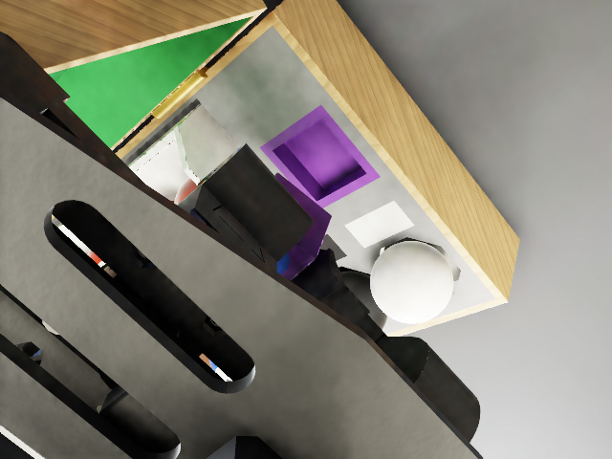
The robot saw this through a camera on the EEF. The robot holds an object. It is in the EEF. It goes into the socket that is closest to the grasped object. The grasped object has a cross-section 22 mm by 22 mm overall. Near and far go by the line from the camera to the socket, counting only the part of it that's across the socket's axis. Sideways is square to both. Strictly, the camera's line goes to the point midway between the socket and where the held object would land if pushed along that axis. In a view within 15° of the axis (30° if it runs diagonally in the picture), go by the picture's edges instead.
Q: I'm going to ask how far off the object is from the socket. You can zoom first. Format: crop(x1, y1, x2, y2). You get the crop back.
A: crop(150, 50, 400, 300)
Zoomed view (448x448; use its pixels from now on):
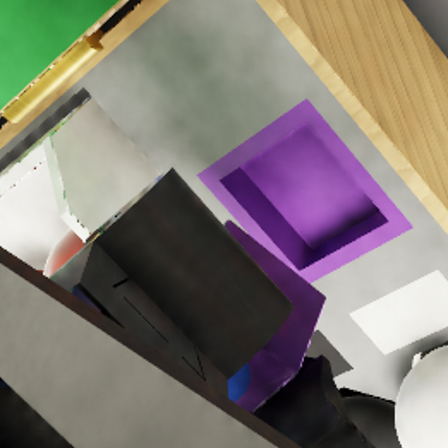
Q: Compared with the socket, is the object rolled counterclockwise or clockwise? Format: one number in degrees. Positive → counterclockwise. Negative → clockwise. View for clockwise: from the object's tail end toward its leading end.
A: 11
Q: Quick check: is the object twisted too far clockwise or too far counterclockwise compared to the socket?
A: counterclockwise
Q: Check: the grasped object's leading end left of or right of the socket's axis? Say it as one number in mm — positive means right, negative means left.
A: 0.3
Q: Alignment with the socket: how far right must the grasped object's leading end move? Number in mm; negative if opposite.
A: -0.3
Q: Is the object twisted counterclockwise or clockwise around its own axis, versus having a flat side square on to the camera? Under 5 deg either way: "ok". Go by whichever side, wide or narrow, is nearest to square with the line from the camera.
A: clockwise
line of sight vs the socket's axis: 39 deg
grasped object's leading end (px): (242, 293)
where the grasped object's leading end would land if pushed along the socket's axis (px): (304, 201)
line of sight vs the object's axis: 38 deg
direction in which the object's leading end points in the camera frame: [0.25, -0.57, 0.79]
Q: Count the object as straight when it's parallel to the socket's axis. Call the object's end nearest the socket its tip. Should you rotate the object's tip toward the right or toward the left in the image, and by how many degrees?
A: Toward the right, 4°
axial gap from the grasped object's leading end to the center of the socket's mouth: 30.9 mm
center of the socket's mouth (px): (302, 200)
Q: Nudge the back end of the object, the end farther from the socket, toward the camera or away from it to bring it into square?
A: Away from it
